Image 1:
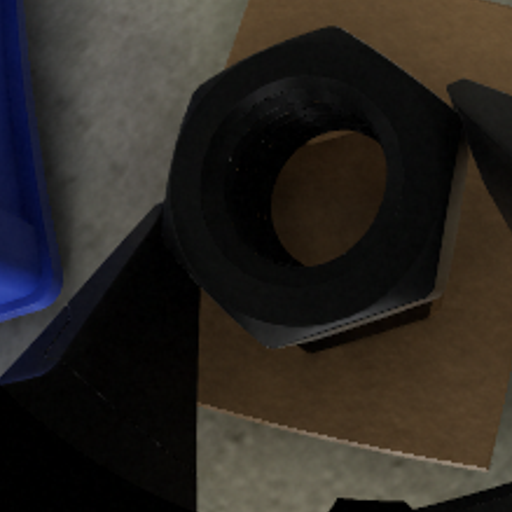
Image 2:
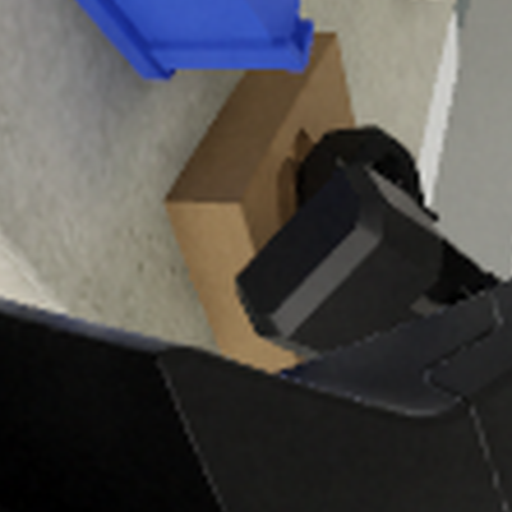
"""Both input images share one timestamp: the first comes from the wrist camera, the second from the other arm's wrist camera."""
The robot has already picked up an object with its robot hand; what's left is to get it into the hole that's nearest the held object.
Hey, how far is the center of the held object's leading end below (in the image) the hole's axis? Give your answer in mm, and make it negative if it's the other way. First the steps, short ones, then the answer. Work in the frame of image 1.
Leading end at (339, 203), hole at (339, 222)
Gap along the axis ≈ 13.5 mm
Pushed straight in, it lands at (338, 218)
Its miss has a component of 4.5 px up in the image
Scale that way ≈ 3.99 px/mm
Offset = 4.5 / 3.99 = 1.1 mm
Answer: -1.1
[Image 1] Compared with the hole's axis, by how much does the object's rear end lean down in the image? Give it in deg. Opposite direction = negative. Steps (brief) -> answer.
Leading end at (339, 203)
20 mm back along its center line: (312, 187)
If it were straight, that would be at (340, 174)
The difference has a component of 11.3 px down in the image
At about 5.01 px/mm, that's 11.3 / 5.01 = 2.3 mm
Its rear end leans asin(2.3 / 20) = 7° that way, so its leading end points up in the image
Answer: 7
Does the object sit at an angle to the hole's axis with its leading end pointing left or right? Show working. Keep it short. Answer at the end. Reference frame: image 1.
Leading end at (339, 203)
20 mm back along its center line: (312, 187)
If it were straight, that would be at (340, 174)
The difference has a component of 28.5 px left
At about 5.26 px/mm, that's 28.5 / 5.26 = 5.4 mm
Its rear end leans asin(5.4 / 20) = 16° that way, so its leading end points right
Answer: right
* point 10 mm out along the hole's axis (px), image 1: (340, 212)
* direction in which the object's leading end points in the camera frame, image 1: [0.29, 0.15, 0.95]
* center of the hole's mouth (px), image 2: (305, 207)
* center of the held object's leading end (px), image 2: (334, 206)
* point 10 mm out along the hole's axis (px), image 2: (326, 208)
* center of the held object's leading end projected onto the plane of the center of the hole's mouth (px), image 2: (306, 205)
